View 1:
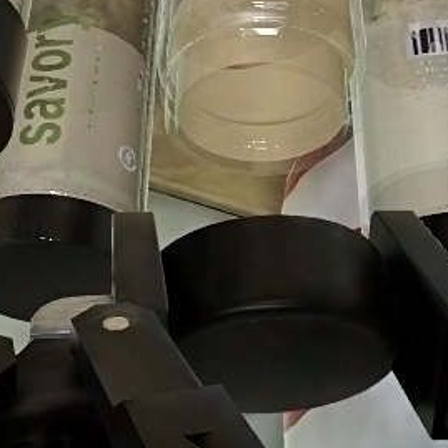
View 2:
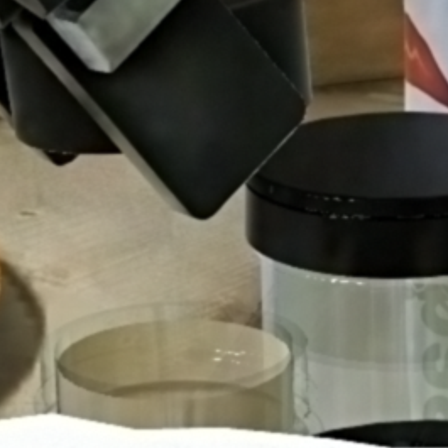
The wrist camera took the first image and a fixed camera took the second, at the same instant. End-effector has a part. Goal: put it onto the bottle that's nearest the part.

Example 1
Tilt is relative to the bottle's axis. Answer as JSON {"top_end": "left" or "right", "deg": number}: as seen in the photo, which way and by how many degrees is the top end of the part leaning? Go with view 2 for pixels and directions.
{"top_end": "left", "deg": 5}

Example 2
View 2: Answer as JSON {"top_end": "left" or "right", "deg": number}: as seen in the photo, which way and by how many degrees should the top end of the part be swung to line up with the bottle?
{"top_end": "right", "deg": 5}

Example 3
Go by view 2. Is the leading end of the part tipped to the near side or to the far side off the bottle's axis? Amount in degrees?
Near side, 3 degrees
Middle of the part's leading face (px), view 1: (262, 277)
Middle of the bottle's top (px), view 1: (260, 123)
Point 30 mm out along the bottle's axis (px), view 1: (262, 262)
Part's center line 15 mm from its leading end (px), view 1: (271, 358)
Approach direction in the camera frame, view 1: [0.08, -0.82, 0.57]
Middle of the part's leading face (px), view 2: (163, 116)
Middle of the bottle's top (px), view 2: (173, 345)
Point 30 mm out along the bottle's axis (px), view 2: (165, 138)
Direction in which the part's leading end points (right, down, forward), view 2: [0.12, 0.97, 0.23]
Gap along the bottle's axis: 33 mm
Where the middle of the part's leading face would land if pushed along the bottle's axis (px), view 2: (172, 345)
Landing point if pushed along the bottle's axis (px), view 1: (260, 123)

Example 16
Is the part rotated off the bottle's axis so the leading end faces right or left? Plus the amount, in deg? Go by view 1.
Left, 5 degrees

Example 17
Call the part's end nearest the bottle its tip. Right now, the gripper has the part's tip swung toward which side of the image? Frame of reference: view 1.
Left
